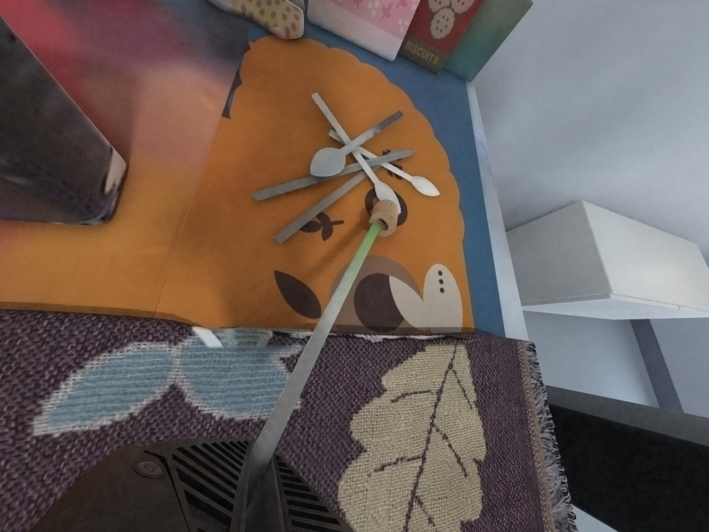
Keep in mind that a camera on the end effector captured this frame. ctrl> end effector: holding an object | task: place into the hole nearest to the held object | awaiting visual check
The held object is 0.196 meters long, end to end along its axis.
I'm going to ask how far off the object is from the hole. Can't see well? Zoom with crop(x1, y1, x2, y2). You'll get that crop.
crop(340, 180, 440, 280)
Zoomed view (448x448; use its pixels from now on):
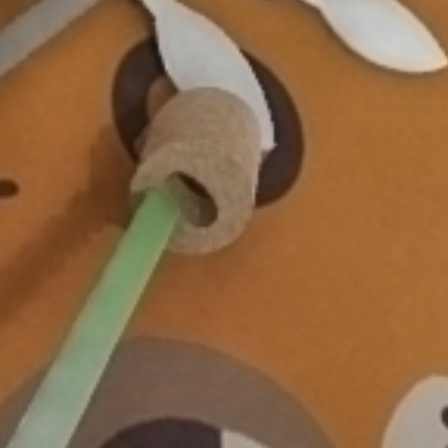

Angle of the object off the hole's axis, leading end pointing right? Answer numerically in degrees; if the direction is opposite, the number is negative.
5

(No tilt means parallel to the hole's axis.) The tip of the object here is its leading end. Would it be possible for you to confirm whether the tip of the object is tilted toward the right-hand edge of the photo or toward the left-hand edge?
It is tilted toward the right-hand edge.

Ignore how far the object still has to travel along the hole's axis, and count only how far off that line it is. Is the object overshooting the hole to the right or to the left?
left

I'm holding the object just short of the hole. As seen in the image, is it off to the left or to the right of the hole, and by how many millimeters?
To the left, 5 mm

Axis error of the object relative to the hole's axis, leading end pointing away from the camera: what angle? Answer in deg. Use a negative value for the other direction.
-6

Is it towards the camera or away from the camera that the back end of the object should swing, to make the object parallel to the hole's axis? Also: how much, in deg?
Towards, 6°
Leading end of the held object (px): (166, 199)
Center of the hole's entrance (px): (190, 199)
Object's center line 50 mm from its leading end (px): (93, 345)
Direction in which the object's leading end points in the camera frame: [0.33, -0.64, 0.70]
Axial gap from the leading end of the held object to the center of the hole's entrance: 1 mm
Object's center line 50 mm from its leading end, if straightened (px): (126, 328)
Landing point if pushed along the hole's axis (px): (167, 196)
